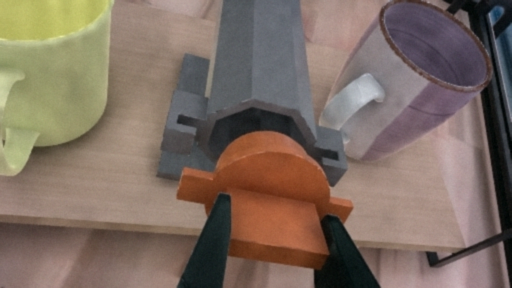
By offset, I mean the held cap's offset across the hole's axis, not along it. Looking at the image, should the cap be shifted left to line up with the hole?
Yes

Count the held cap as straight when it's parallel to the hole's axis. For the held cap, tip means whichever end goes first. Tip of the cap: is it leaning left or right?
Left.

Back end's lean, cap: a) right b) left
a

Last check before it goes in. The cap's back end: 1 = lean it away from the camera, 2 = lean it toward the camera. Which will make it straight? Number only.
1
